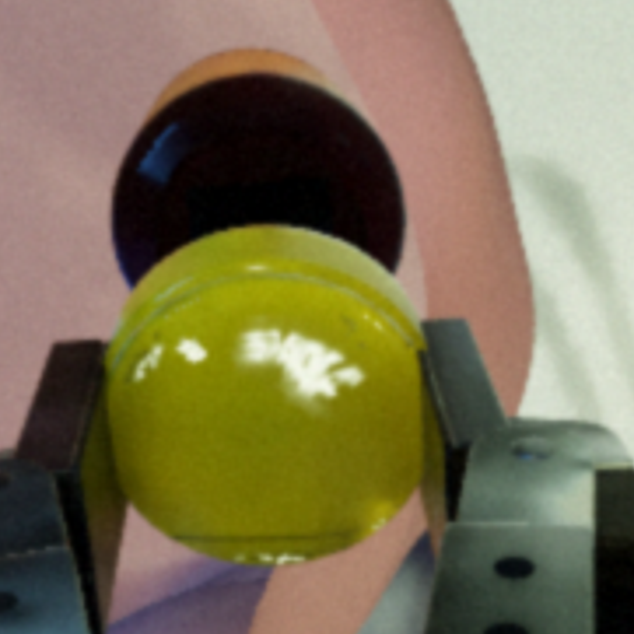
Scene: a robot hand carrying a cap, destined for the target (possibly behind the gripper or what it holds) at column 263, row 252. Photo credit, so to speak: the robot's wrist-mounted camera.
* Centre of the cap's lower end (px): (270, 373)
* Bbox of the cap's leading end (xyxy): [107, 225, 429, 506]
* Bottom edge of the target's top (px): (266, 356)
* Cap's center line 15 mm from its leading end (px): (270, 436)
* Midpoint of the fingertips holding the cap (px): (270, 402)
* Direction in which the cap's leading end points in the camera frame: [-0.08, -0.49, 0.87]
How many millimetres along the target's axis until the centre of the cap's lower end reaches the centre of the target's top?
Can't tell exactly when looking along the axis: about 26 to 48 mm. A side view would settle it.
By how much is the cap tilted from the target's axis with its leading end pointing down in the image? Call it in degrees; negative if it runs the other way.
-13
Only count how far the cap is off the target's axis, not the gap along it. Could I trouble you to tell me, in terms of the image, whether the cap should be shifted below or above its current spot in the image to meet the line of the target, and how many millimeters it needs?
Above, 8.3 mm
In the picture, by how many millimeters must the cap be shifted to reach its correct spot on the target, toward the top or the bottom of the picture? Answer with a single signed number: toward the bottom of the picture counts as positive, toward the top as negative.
-8.3 mm
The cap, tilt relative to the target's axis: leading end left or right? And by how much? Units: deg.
Right, 2 deg
